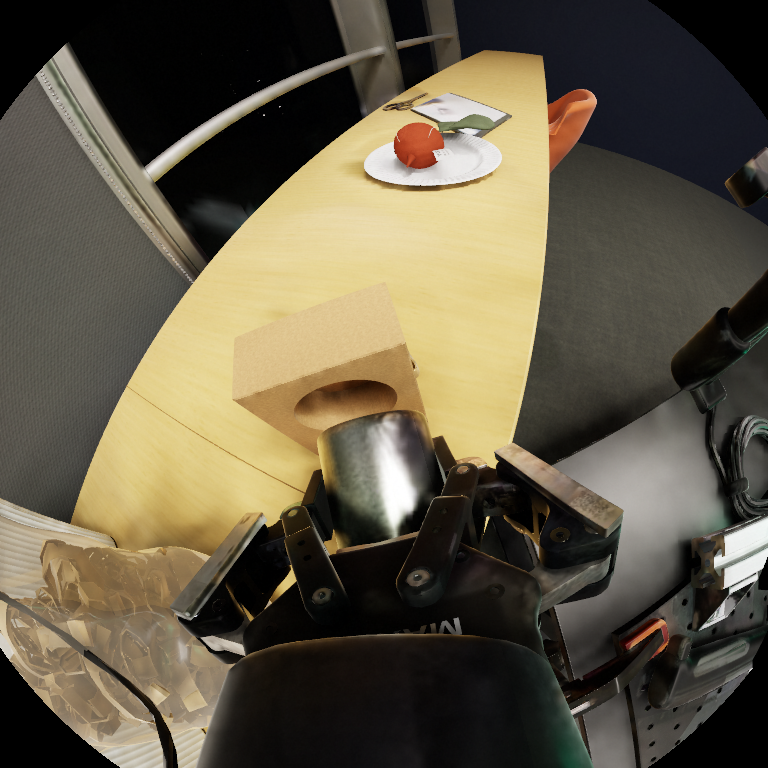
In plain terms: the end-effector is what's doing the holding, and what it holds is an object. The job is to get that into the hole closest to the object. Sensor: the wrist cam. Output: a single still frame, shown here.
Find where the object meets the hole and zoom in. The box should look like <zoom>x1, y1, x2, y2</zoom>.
<zoom>230, 250, 530, 550</zoom>
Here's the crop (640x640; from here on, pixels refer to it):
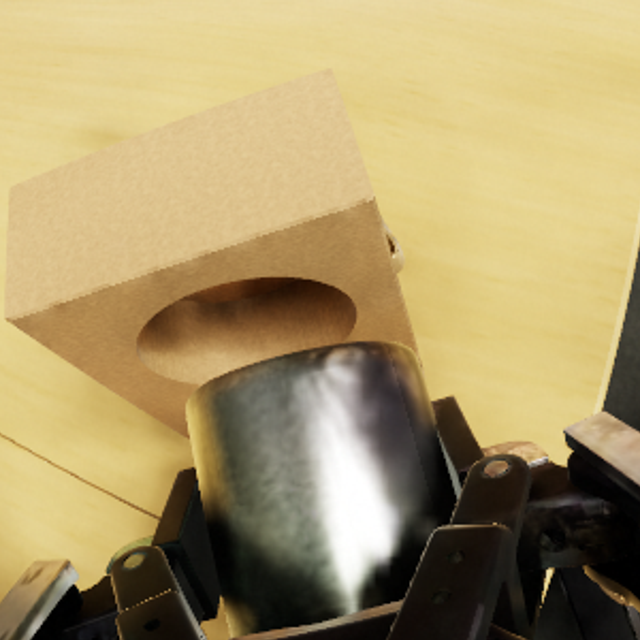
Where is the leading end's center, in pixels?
(299, 375)
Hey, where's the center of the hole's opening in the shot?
(248, 338)
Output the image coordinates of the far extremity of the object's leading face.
(300, 395)
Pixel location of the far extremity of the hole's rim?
(259, 380)
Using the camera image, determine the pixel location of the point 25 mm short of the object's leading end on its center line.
(323, 476)
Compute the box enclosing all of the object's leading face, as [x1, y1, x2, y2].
[186, 336, 411, 406]
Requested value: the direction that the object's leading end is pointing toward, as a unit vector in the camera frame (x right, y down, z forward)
[-0.23, -0.92, 0.31]
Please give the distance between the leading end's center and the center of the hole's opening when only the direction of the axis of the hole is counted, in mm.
17.7 mm
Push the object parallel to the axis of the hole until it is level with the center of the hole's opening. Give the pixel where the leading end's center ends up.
(285, 312)
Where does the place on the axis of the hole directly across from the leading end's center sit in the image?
(260, 399)
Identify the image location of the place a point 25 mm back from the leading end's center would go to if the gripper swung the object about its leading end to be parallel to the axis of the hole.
(322, 474)
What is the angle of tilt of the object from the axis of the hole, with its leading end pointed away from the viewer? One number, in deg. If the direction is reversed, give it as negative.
-11
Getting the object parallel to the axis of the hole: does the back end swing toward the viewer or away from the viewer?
toward
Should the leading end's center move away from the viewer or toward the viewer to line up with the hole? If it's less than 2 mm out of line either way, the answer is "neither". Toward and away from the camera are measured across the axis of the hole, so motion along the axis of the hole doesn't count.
away
